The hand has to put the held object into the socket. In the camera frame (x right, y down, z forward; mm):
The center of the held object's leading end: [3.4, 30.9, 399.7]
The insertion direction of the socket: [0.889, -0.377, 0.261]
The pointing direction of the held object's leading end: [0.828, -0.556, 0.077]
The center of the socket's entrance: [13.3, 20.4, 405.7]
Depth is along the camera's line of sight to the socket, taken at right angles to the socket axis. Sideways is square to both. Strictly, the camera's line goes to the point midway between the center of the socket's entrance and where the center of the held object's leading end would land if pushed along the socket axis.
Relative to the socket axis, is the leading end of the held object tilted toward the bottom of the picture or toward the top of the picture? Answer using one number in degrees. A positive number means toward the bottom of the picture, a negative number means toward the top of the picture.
-10

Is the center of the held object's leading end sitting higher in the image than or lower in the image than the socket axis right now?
Lower

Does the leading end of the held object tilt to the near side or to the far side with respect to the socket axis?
Near side
